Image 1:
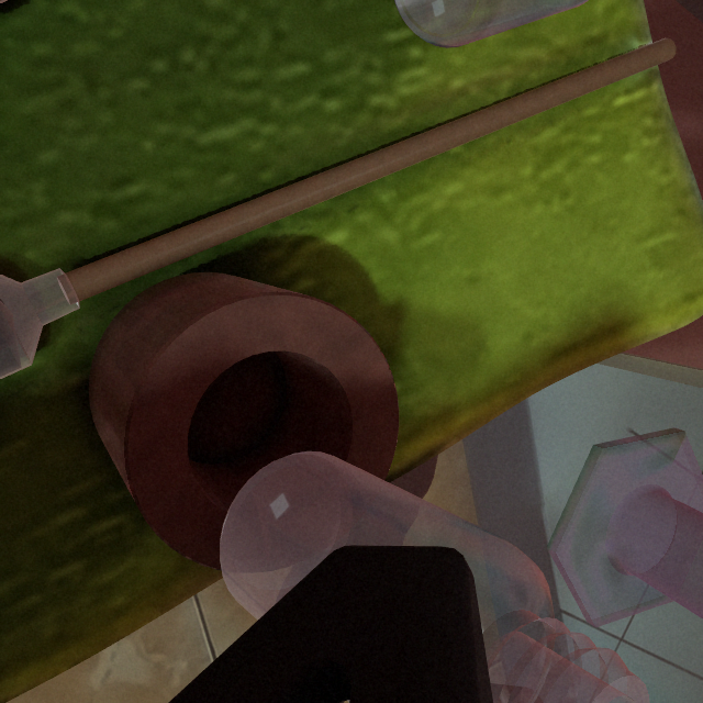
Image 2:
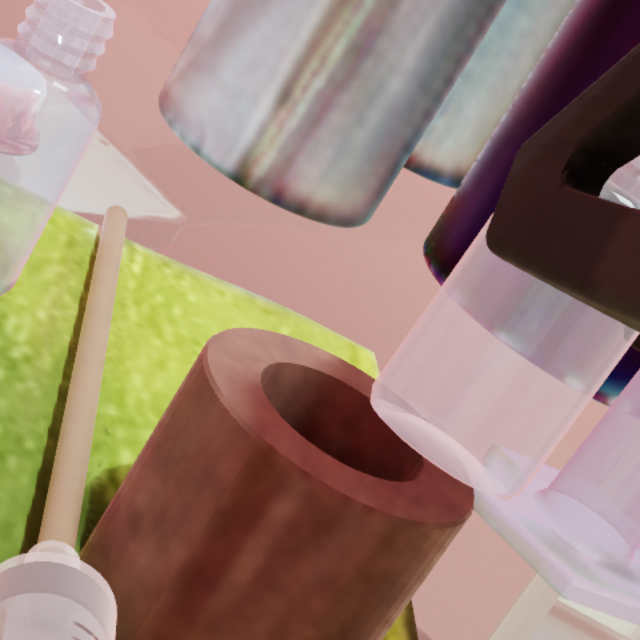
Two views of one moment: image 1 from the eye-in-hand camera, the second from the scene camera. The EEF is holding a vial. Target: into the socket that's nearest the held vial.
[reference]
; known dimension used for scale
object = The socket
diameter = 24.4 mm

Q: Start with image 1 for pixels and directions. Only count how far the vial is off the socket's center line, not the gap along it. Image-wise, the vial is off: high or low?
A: Low
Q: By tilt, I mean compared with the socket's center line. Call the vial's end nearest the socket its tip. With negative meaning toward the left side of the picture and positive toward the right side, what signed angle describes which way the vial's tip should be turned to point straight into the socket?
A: +11°
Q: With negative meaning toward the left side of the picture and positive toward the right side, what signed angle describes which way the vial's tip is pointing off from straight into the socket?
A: -11°
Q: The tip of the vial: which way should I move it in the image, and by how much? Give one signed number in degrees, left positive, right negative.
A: -11°
